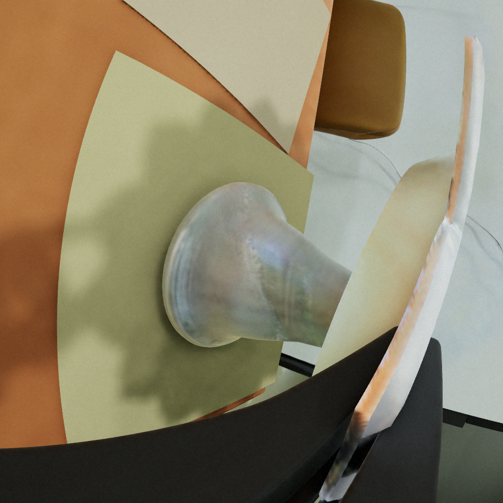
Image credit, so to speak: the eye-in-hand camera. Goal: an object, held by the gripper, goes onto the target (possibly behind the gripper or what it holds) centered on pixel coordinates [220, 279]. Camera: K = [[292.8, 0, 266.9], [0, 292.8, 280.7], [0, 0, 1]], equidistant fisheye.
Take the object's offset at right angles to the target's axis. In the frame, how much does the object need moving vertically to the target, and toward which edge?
13 mm, toward the bottom edge
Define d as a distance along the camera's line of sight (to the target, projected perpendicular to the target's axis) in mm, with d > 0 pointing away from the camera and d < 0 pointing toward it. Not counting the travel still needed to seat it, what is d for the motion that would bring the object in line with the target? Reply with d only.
3
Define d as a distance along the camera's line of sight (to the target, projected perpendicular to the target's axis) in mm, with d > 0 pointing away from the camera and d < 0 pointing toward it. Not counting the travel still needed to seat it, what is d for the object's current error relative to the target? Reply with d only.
-3
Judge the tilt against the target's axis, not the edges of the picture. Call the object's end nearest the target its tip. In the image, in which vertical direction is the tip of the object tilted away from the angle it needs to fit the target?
Up
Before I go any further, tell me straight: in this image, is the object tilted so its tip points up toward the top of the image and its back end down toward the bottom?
Yes
